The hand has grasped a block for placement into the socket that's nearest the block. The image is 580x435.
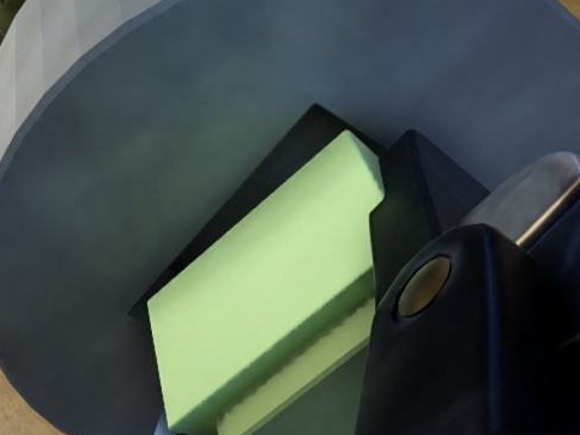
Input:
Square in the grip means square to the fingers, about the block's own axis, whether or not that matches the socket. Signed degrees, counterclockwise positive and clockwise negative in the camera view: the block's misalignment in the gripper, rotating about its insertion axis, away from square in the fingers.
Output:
-8°
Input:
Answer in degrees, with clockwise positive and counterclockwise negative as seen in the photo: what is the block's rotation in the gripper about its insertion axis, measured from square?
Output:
+8°
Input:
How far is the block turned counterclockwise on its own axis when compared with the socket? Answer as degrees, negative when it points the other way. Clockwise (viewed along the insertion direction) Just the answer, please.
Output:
-8
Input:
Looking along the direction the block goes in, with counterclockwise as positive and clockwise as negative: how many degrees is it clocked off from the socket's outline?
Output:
-8°
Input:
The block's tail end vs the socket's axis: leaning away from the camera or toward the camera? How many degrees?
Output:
0 degrees
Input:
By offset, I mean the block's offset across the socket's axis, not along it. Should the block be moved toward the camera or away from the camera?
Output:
away from the camera
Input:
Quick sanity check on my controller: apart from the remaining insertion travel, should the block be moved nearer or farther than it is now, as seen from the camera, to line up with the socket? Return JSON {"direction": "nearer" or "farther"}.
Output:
{"direction": "farther"}
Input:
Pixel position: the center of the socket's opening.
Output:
(323, 271)
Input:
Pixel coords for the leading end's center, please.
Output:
(326, 281)
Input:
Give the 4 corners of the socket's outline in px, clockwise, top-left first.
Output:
(315, 101), (511, 231), (329, 400), (125, 314)
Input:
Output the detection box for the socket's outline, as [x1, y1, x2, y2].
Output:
[125, 101, 511, 400]
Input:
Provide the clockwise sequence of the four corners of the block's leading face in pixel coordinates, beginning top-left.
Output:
(145, 301), (346, 127), (493, 262), (310, 402)
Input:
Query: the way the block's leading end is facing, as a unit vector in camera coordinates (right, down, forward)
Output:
[-0.21, -0.58, 0.79]
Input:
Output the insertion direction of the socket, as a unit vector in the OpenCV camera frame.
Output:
[-0.21, -0.58, 0.78]
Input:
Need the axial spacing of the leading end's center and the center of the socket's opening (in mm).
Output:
5.0
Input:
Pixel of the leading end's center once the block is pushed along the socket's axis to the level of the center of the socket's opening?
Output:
(315, 255)
